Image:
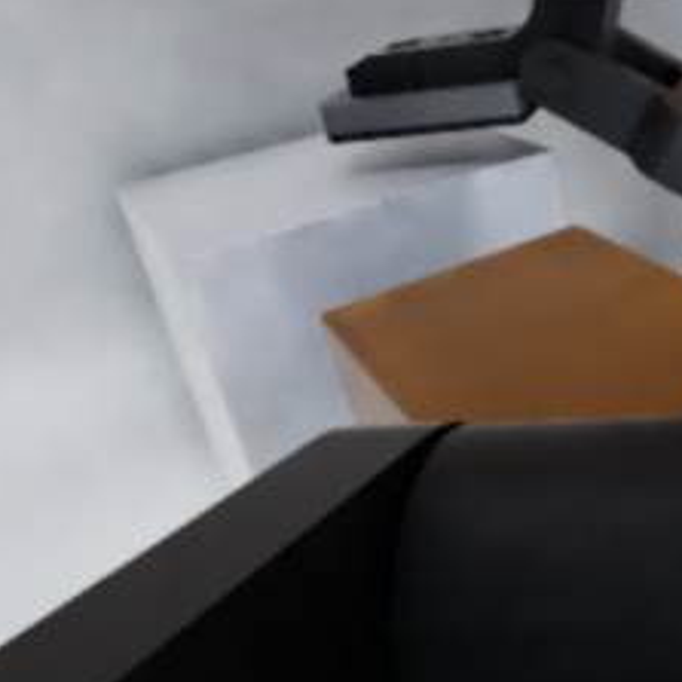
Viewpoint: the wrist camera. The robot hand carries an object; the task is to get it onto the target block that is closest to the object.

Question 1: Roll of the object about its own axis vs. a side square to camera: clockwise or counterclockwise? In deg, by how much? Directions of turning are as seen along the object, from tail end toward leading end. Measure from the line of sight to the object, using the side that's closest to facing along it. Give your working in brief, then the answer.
Across its leading end, its midline runs from (376, 489) to (614, 387)
Square to the camera, that would run from (406, 532) to (592, 343)
So it's rolled about 26° clockwise
Final answer: Clockwise, 26°

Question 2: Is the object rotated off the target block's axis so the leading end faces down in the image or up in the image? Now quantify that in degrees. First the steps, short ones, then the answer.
Leading end at (501, 435)
10 mm back along its center line: (529, 462)
If it were straight, that would be at (532, 461)
The difference has a component of 0.5 px down in the image
At about 6.59 px/mm, that's 0.5 / 6.59 = 0.1 mm
Its tail end leans asin(0.1 / 10) = 1° that way, so its leading end points up in the image
Final answer: Up, 1°

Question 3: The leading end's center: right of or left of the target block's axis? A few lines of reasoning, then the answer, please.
Leading end at (501, 435), target block at (428, 372)
Gap along the axis ≈ 41.6 mm
Pushed straight on, it lands at (401, 352)
Its miss has a component of 24.7 px left
Scale that way ≈ 5.65 px/mm
Offset = 24.7 / 5.65 = 4.4 mm
Final answer: Left

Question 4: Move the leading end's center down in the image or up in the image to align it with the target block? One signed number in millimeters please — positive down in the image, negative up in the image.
4.7

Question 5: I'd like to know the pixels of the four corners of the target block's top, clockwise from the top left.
(171, 261), (556, 146), (618, 454), (297, 603)

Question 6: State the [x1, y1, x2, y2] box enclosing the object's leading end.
[315, 221, 647, 641]

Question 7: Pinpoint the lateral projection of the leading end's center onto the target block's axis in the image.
(531, 457)
